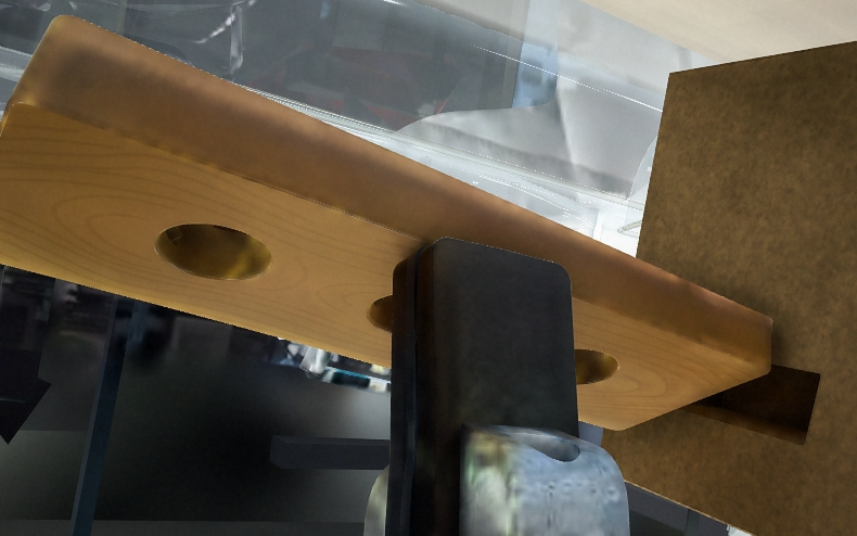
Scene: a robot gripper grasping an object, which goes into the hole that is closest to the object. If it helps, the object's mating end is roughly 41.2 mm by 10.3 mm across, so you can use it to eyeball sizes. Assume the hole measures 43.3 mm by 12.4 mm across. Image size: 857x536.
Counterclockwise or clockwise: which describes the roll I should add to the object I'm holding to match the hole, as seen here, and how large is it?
Clockwise, 28°.

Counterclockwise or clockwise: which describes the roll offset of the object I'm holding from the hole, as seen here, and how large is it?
Counterclockwise, 28°.

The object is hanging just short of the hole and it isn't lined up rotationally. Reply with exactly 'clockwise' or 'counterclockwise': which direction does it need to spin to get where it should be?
clockwise

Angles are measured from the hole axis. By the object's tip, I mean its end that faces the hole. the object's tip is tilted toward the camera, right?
yes

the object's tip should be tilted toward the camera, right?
no

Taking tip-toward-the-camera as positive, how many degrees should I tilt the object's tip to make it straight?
-2 degrees

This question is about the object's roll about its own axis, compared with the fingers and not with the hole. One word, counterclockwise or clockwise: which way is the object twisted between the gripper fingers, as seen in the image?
counterclockwise

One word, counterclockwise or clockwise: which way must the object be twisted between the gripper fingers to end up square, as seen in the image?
clockwise

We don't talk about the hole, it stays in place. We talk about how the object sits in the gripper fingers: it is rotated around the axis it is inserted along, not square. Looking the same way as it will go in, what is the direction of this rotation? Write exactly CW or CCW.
CCW

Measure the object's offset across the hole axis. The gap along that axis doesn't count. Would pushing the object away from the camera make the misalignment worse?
Yes

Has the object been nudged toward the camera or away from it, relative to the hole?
Away from it

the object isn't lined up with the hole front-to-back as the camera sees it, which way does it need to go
forward, toward the camera

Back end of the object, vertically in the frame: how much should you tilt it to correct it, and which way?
9°, down

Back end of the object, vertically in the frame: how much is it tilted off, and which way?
9°, up

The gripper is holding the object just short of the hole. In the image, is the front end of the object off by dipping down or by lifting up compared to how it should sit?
down
